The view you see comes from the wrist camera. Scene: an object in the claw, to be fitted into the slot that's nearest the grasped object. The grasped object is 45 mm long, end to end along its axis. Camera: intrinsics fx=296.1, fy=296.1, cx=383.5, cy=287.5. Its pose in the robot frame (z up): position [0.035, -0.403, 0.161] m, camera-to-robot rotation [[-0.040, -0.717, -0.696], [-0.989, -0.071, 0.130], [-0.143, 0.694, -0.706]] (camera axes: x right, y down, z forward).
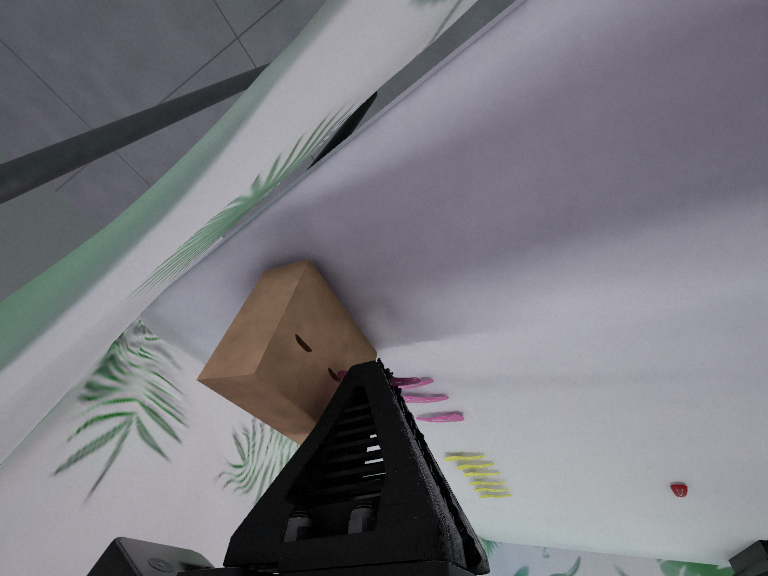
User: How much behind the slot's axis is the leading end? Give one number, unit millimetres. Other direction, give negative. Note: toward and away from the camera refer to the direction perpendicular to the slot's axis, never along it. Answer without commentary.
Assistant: -1.9

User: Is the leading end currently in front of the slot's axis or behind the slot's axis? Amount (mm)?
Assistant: In front, 1.9 mm

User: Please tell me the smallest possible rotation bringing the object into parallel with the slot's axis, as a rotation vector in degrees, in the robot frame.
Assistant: [8, 3, 0]

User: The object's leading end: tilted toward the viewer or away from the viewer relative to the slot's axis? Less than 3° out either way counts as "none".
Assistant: Away

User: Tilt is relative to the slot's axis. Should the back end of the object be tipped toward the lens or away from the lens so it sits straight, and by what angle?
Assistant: Away from the lens, 5°

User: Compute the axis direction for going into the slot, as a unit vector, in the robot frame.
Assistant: [-0.35, 0.94, 0.00]

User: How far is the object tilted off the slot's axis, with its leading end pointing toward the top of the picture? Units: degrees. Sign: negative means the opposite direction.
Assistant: 7

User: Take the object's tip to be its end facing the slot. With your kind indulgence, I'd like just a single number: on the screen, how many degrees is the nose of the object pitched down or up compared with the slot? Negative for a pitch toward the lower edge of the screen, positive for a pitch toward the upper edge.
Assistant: +7°

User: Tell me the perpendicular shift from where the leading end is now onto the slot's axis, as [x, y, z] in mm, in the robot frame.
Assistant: [-1.3, -0.5, -1.3]
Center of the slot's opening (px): [334, 376]
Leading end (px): [338, 376]
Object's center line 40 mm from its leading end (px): [410, 382]
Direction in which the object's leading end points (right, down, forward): [-0.88, 0.08, 0.47]
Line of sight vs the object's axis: 54°

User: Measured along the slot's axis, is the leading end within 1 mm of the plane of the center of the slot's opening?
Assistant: No
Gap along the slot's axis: 3.9 mm
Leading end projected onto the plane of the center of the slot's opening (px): [332, 377]
